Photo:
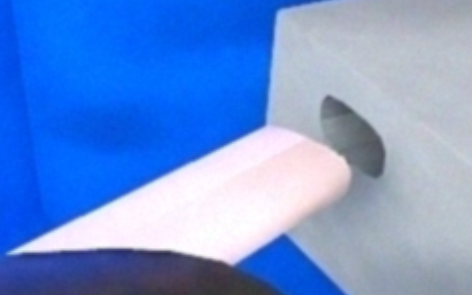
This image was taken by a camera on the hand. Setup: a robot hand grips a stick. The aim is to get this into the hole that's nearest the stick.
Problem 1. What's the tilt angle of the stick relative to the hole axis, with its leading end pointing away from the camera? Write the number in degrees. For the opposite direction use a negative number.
26
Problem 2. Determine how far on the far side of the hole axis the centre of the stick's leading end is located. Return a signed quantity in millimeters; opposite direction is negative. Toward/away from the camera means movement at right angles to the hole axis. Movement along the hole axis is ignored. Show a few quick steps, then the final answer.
Leading end at [310, 157], hole at [351, 136]
Gap along the axis ≈ 7.8 mm
Pushed straight in, it lands at [369, 141]
Its miss has a component of 15.7 px closer to the camera
Scale that way ≈ 4.82 px/mm
Offset = 15.7 / 4.82 = 3.3 mm
=> -3.3
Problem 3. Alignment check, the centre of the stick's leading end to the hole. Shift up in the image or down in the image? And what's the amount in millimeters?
up, 1.1 mm
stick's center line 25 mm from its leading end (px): [175, 232]
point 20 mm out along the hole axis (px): [196, 177]
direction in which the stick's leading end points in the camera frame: [0.49, -0.19, 0.85]
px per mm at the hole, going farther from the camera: 4.7
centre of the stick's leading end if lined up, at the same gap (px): [293, 151]
